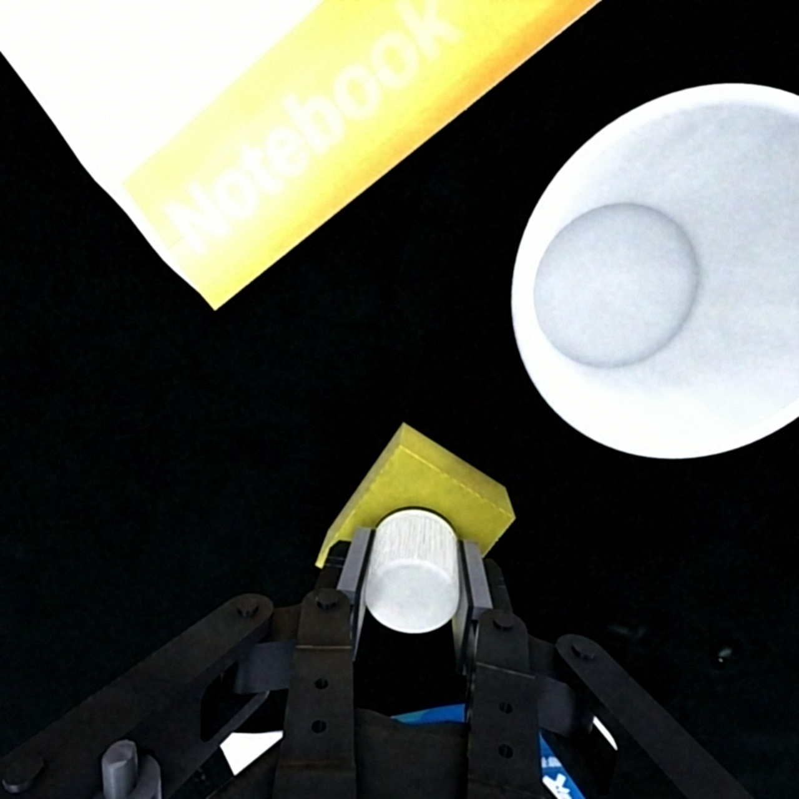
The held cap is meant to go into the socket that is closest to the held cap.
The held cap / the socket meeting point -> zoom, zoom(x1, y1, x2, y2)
zoom(330, 460, 480, 610)
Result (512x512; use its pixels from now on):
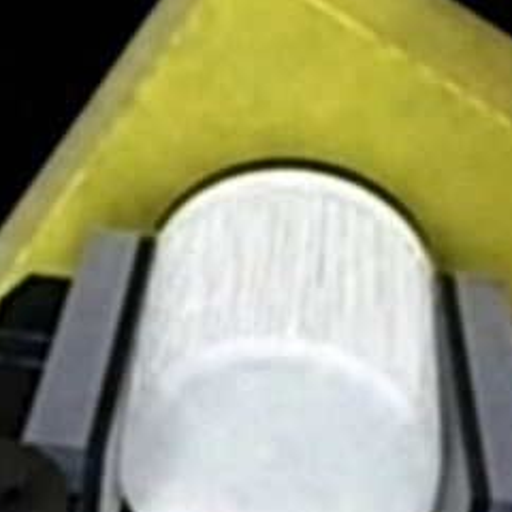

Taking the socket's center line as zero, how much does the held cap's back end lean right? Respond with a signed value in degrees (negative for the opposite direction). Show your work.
Leading end at (289, 289)
20 mm back along its center line: (279, 432)
If it were straight, that would be at (283, 412)
The difference has a component of 2.4 px left
At about 11.05 px/mm, that's 2.4 / 11.05 = 0.2 mm
Its back end leans asin(0.2 / 20) = 1° that way, so its leading end points right
=> -1

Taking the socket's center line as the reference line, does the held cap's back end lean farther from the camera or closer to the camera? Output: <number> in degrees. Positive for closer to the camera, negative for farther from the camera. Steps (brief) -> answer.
If it were straight, the held cap would be seen about 32° from end-on
It's seen about 39° from end-on
Its back end leans 39 - 32 = 7° farther from the camera, so its leading end points closer to the camera
=> -7

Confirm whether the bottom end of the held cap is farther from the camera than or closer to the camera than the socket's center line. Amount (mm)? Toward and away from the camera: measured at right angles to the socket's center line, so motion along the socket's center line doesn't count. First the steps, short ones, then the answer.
Leading end at (289, 289), socket at (289, 292)
Gap along the axis ≈ 2.5 mm
Pushed straight in, it lands at (290, 275)
Its miss has a component of 17.5 px closer to the camera
Scale that way ≈ 8.52 px/mm
Offset = 17.5 / 8.52 = 2.1 mm
=> 2.1 mm closer
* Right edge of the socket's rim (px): (439, 302)
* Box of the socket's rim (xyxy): [140, 157, 439, 421]
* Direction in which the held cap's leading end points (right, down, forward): [0.07, -0.37, 0.92]
